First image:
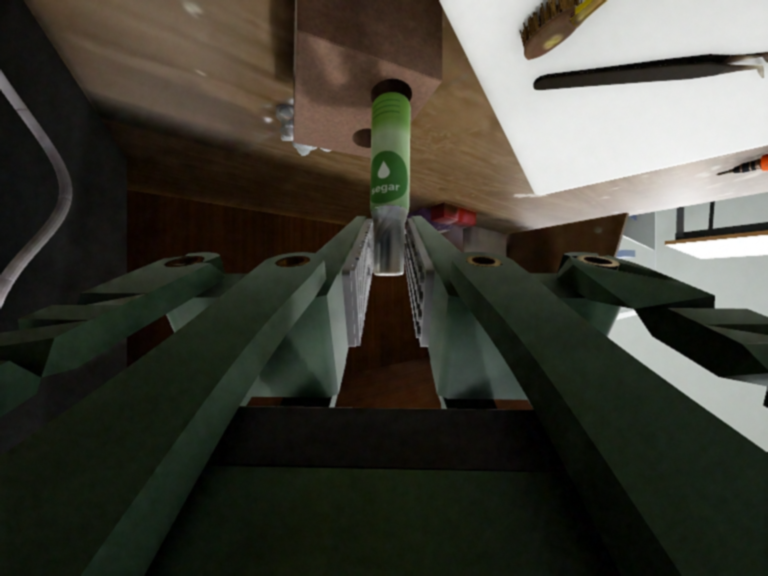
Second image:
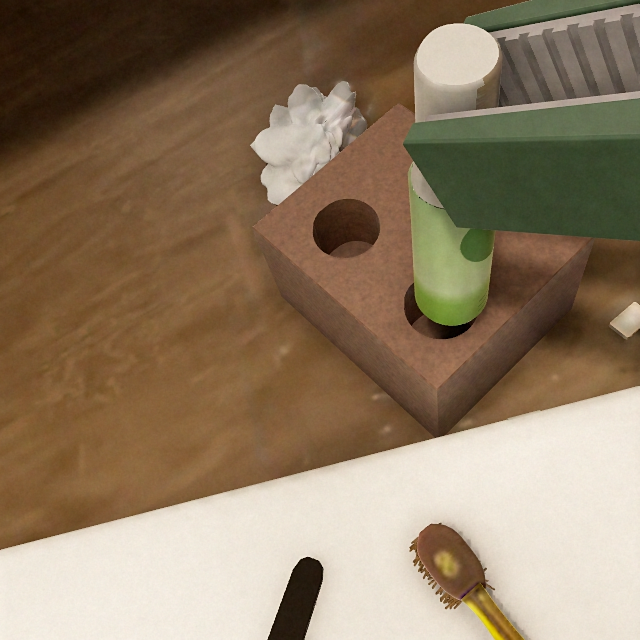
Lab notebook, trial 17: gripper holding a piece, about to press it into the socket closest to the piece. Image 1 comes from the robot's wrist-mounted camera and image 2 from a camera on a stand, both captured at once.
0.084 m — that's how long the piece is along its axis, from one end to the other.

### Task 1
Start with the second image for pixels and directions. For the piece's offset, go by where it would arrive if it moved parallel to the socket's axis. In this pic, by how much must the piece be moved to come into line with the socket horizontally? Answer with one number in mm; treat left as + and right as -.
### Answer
+3 mm
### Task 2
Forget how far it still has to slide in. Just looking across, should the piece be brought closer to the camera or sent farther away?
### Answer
farther away
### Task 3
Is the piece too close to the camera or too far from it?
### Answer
Too close
